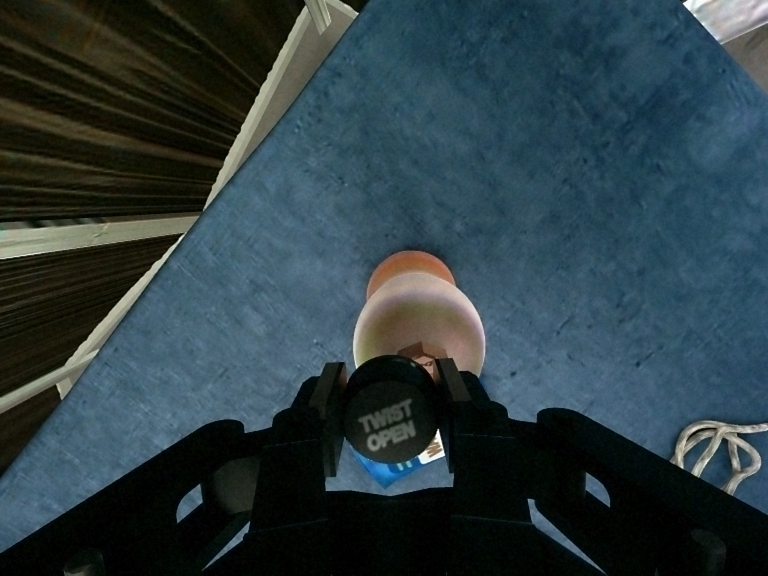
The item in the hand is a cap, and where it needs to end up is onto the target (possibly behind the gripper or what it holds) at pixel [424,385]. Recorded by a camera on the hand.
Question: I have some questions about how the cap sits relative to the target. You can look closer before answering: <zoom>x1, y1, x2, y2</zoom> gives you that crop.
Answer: <zoom>270, 260, 540, 530</zoom>
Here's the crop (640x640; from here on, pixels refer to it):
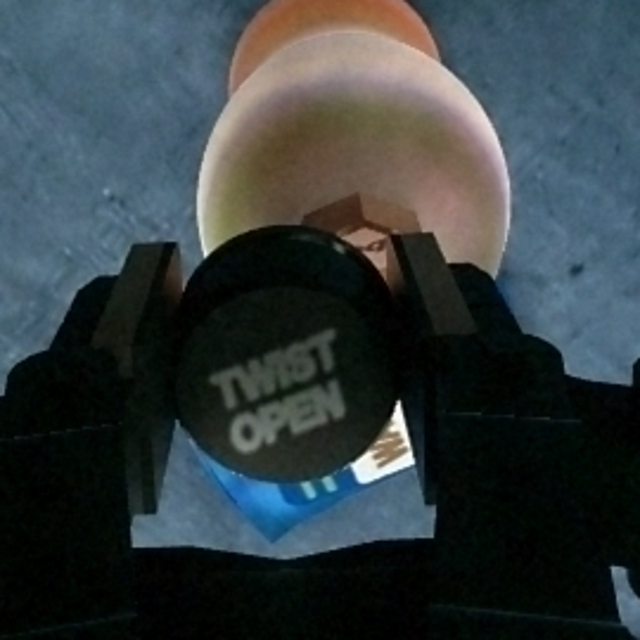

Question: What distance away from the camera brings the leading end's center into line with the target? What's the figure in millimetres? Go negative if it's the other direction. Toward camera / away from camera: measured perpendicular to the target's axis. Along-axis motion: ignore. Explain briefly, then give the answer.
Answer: Leading end at [286, 327], target at [366, 298]
Gap along the axis ≈ 15.0 mm
Pushed straight on, it lands at [286, 285]
Its miss has a component of 19.5 px closer to the camera
Scale that way ≈ 5.69 px/mm
Offset = 19.5 / 5.69 = 3.4 mm
Final answer: +3.4

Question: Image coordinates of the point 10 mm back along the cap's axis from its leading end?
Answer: [287, 361]

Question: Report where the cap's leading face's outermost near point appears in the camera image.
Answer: [275, 224]

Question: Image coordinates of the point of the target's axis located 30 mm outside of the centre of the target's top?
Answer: [384, 393]

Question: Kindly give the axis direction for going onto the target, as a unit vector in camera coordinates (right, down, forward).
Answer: [0.02, -0.20, 0.98]
